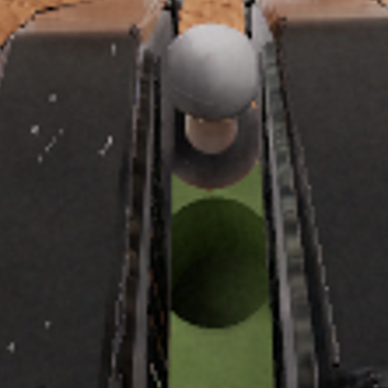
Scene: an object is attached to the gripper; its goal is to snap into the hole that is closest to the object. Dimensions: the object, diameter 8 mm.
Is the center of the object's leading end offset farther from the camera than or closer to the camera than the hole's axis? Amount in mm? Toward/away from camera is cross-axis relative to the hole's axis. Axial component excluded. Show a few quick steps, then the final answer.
Lower end at (208, 193), hole at (214, 260)
Gap along the axis ≈ 15.9 mm
Pushed straight in, it lands at (223, 262)
Its miss has a component of 3.9 px closer to the camera
Scale that way ≈ 11.28 px/mm
Offset = 3.9 / 11.28 = 0.3 mm
So: Closer, 0.3 mm

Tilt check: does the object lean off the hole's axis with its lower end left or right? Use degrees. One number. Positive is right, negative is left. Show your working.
Lower end at (208, 193)
20 mm back along its center line: (212, 89)
If it were straight, that would be at (185, 82)
The difference has a component of 24.0 px right
At about 14.09 px/mm, that's 24.0 / 14.09 = 1.7 mm
Its rear end leans asin(1.7 / 20) = 5° that way, so its lower end points left
So: -5

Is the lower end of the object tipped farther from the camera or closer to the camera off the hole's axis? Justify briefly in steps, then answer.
If it were straight, the object would be seen about 22° from end-on
It's seen about 20° from end-on
Its rear end leans 22 - 20 = 2° closer to the camera, so its lower end points farther from the camera
So: Farther
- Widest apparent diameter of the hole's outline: 132 px
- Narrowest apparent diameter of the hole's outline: 124 px
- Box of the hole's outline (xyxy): [152, 197, 277, 328]
